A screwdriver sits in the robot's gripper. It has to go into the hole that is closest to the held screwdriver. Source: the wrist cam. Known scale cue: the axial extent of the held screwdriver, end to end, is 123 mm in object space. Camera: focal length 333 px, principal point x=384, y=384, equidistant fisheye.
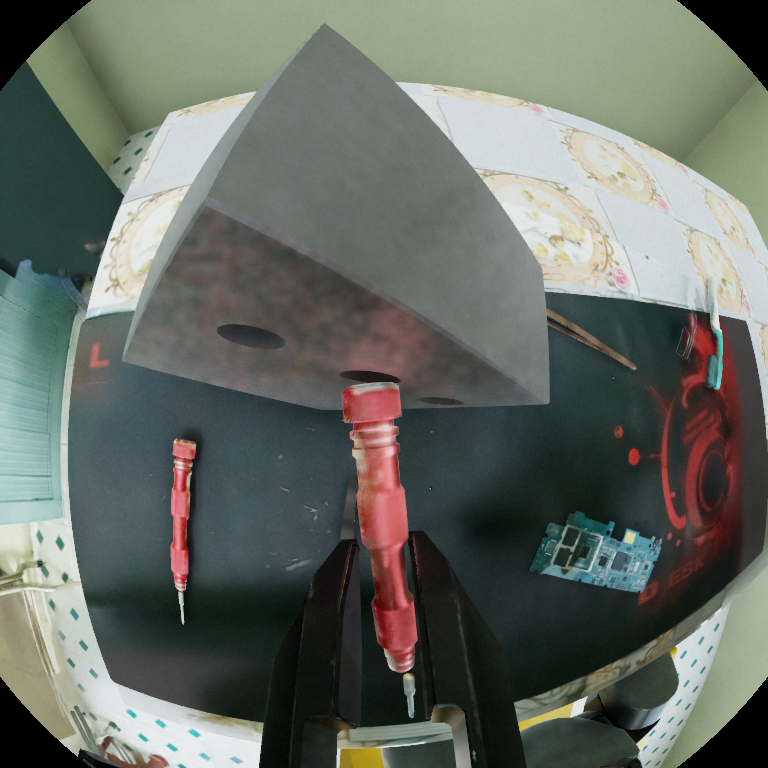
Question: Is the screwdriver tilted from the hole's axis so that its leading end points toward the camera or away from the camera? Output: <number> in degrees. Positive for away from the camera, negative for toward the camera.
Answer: -6
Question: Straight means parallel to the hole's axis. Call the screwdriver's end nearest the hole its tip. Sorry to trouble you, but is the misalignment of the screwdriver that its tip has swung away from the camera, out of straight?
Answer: No
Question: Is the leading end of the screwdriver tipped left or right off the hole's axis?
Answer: Left
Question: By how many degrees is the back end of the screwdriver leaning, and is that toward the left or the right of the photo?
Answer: 12°, toward the right.
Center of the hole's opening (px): x=370, y=377
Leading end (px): x=369, y=384
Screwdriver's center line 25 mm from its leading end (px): x=379, y=476
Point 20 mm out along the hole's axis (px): x=362, y=450
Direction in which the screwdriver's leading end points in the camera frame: [-0.10, -0.99, 0.09]
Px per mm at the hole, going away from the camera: 0.8
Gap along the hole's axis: 2 mm
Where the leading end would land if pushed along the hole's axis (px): x=370, y=377
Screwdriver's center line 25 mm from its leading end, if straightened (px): x=359, y=477
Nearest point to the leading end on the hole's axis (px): x=369, y=384
